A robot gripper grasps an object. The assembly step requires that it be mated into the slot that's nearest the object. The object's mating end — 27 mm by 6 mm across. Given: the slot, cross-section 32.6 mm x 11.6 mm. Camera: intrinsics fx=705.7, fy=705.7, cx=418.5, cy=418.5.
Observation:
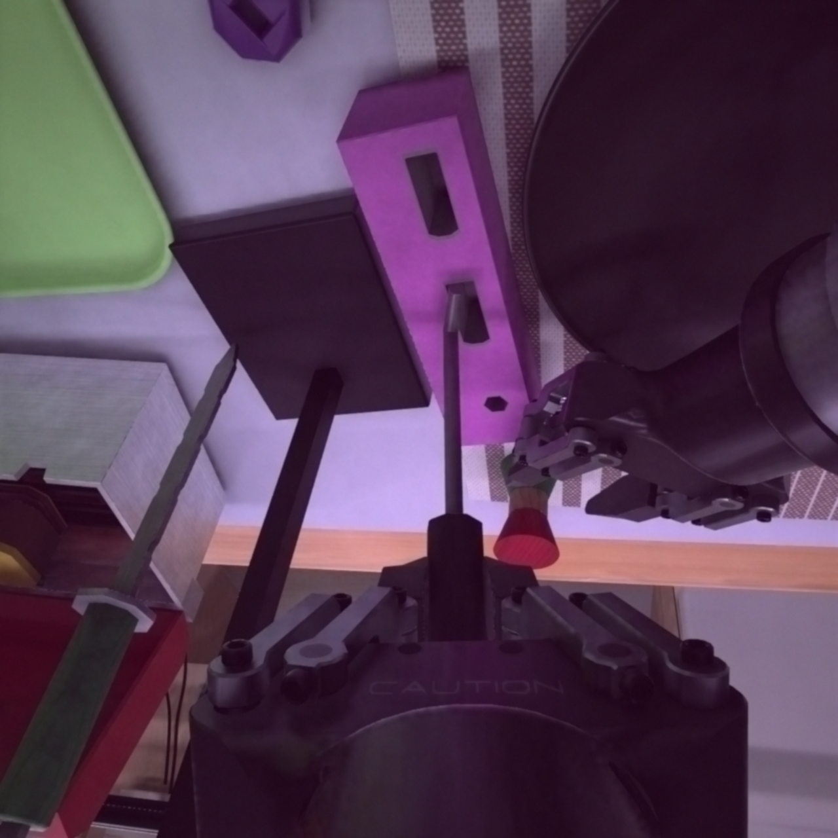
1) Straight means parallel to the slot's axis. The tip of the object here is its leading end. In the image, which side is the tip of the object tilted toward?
Left

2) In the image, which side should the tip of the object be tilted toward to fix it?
Right

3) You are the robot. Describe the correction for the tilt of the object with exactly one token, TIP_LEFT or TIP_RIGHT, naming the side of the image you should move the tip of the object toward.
TIP_RIGHT

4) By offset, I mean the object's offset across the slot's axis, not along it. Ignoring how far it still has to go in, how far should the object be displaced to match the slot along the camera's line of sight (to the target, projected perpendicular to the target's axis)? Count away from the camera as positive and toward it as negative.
+7.0 mm

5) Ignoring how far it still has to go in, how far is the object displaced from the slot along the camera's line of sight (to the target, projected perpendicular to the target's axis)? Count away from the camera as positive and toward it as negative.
-7.0 mm

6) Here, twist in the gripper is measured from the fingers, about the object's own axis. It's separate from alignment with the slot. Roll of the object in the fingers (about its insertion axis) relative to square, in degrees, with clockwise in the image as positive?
6°

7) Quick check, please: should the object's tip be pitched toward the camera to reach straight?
No

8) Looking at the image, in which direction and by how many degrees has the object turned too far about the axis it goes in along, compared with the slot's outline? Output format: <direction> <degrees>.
clockwise 21

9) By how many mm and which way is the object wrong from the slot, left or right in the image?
6.6 mm left
